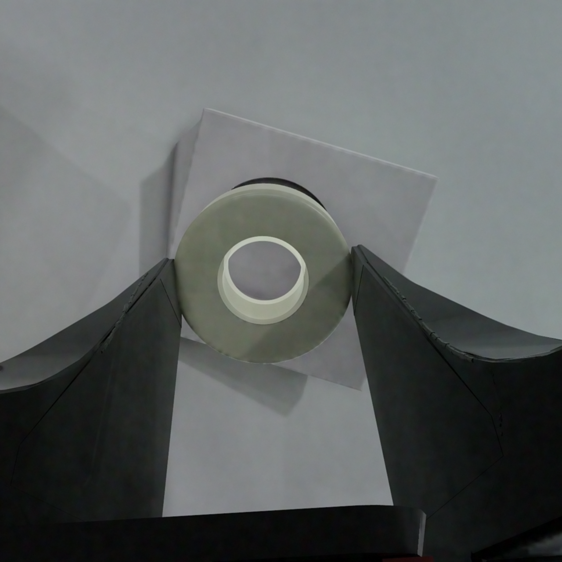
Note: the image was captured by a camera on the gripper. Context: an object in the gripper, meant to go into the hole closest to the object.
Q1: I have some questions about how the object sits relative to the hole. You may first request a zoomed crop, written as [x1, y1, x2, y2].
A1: [120, 50, 440, 370]
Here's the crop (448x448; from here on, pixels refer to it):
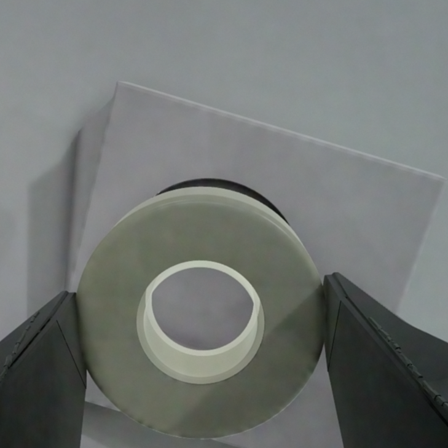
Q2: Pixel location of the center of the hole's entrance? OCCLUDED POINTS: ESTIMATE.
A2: (209, 271)
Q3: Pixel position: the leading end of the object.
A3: (202, 301)
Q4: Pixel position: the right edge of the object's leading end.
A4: (316, 301)
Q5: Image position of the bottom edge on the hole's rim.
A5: (209, 359)
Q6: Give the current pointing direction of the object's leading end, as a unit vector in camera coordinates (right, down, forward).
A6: [0.00, -0.26, 0.97]
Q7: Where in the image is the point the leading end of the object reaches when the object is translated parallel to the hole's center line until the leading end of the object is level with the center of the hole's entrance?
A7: (225, 253)
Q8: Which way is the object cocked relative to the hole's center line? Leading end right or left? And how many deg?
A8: Left, 6°
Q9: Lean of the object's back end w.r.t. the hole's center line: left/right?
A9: Right
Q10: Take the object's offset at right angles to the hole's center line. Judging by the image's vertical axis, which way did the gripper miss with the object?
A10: Up
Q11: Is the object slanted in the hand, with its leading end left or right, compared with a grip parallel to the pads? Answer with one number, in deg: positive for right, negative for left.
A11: 0
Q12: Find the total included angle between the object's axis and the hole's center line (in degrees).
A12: 6°
